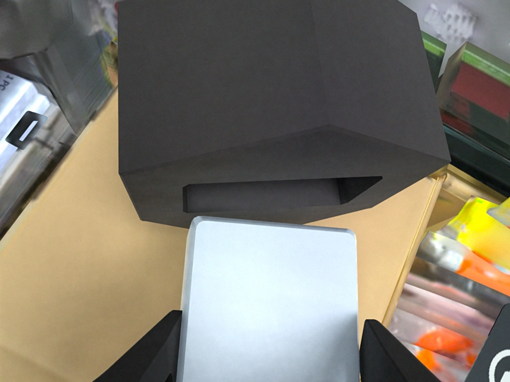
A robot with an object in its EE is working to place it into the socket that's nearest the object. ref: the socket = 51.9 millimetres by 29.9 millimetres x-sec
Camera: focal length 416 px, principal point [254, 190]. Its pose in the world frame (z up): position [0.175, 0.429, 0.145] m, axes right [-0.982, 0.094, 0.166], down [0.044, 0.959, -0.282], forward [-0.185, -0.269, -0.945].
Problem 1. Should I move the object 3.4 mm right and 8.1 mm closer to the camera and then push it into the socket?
No. Swing the object's rear end 8° right, pivoting on its leading end. Turn it 2° counterclockwise, as seen from its rear end. Then make that move, and slide it straight in.
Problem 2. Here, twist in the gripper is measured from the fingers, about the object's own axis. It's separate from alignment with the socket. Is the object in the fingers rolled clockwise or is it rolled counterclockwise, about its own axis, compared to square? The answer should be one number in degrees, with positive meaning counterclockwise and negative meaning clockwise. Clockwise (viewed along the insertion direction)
-13
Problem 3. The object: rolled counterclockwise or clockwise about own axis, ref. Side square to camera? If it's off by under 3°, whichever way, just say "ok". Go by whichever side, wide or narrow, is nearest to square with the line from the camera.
clockwise
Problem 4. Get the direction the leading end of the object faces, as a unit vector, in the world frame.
[-0.14, -0.99, 0.01]
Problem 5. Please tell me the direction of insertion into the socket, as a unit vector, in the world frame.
[0.00, -1.00, 0.00]
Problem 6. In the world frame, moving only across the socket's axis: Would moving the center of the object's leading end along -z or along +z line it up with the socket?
+z
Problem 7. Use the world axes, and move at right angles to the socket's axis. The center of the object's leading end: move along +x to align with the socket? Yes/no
no
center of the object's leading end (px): [268, 227]
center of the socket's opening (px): [276, 196]
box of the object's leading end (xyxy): [189, 212, 356, 239]
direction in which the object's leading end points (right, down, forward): [0.04, -0.96, 0.28]
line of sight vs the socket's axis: 75°
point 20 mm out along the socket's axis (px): [284, 268]
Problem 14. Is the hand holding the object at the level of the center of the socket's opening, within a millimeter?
no
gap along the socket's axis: 7.2 mm
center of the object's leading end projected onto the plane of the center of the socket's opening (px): [265, 204]
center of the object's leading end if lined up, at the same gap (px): [279, 221]
